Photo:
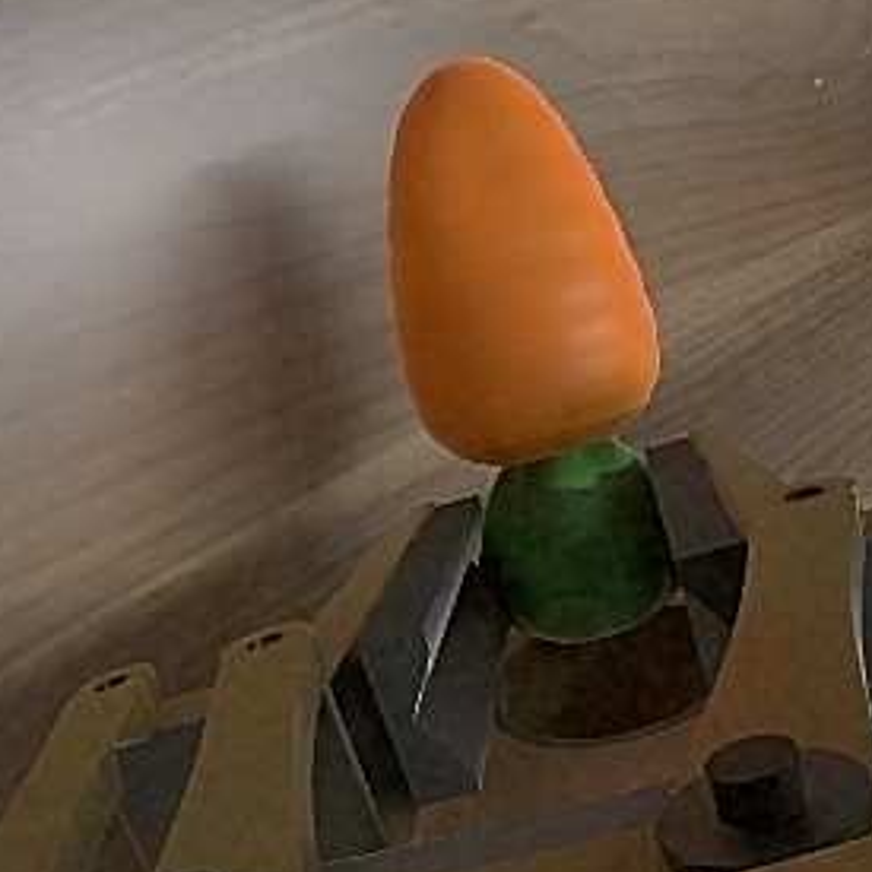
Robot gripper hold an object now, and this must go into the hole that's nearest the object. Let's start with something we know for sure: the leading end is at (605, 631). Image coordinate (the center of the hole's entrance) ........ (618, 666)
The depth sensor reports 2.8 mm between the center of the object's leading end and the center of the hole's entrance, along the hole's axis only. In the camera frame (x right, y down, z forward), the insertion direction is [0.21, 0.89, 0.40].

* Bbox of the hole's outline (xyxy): [499, 604, 739, 739]
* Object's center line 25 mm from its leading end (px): (565, 483)
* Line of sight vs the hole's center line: 60.8 degrees
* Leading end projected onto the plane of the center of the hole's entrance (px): (609, 645)
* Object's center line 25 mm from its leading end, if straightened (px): (566, 491)
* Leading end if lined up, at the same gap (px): (614, 651)
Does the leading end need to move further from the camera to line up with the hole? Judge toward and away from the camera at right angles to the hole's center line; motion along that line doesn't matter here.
No
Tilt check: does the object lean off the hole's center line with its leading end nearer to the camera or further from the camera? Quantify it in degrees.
13.3 degrees nearer
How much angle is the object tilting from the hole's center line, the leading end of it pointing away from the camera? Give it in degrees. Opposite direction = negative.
-13.3
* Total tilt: 13.3 degrees
